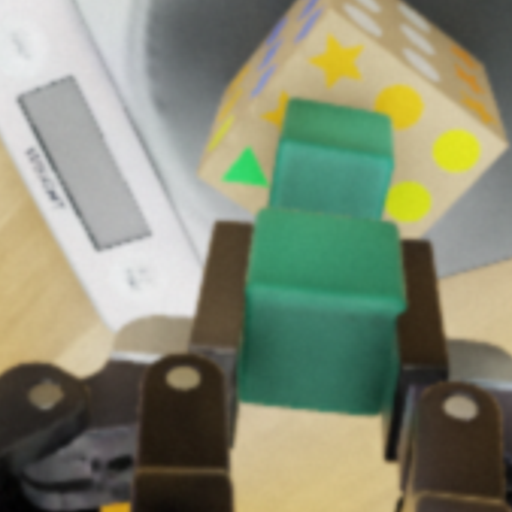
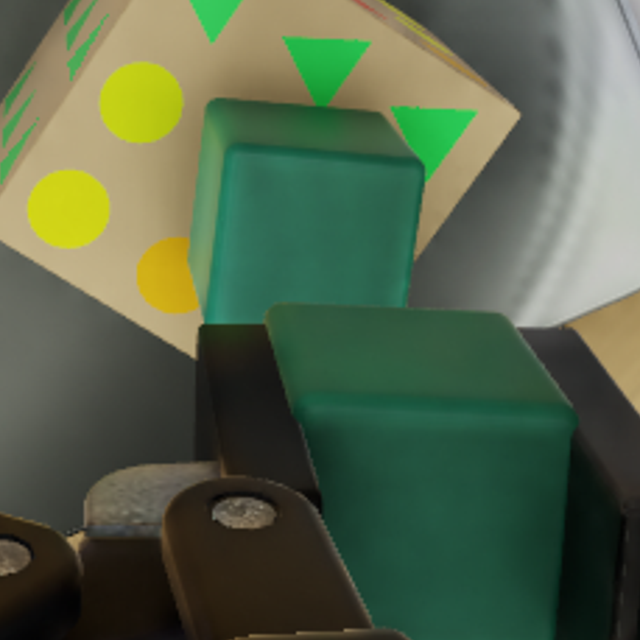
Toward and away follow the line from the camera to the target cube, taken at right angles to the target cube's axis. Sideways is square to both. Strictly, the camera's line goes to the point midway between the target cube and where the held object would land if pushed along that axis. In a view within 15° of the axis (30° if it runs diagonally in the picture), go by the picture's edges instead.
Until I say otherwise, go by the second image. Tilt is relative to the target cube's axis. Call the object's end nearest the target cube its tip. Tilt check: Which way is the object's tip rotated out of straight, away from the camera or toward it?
The tip is rotated 2° away from the camera.

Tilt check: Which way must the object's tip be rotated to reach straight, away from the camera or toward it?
The tip must be rotated 2° toward the camera.

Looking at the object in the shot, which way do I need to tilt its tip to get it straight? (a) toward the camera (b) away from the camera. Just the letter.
a

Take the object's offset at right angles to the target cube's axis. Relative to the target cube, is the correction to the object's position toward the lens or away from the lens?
Toward the lens

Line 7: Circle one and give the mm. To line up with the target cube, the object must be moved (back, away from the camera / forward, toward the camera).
Forward, toward the camera, 5 mm

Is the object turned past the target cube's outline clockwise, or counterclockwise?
counterclockwise

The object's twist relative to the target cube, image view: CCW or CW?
CCW

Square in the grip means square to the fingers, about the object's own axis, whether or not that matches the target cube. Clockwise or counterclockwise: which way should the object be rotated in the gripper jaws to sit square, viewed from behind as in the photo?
Counterclockwise

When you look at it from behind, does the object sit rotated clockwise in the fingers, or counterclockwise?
clockwise

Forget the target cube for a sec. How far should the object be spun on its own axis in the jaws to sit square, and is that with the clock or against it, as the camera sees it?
2 degrees against the clock
